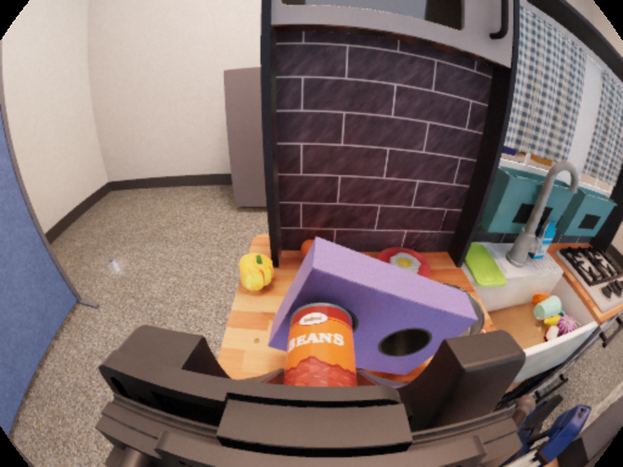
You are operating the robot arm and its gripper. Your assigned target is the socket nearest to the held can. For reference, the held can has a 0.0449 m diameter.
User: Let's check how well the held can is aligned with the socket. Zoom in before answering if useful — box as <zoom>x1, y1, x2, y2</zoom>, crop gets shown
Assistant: <zoom>210, 240, 410, 440</zoom>
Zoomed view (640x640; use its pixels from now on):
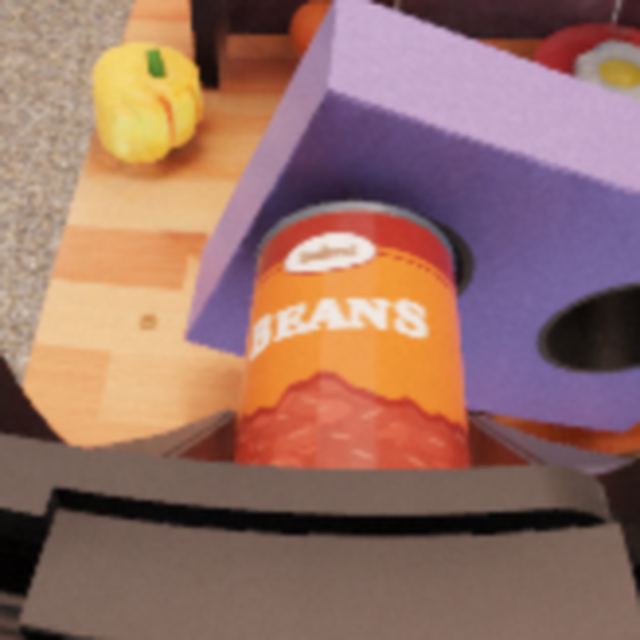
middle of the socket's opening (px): (370, 271)
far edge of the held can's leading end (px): (353, 322)
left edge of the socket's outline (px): (278, 266)
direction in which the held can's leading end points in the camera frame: [0.04, -0.50, 0.86]
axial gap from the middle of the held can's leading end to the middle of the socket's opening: 10 mm
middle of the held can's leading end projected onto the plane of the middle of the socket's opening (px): (357, 233)
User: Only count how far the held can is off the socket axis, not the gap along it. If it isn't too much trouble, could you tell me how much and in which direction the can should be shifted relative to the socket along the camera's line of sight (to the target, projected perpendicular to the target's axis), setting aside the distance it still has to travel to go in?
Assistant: 15 mm away from the camera
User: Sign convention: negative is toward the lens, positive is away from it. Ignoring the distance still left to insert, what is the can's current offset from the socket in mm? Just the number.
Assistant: -15
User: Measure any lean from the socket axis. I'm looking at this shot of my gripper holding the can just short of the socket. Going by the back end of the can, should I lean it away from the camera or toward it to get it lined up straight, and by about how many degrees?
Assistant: Away from the camera, 4°
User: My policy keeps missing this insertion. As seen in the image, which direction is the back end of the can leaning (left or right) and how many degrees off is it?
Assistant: Right, 2 degrees
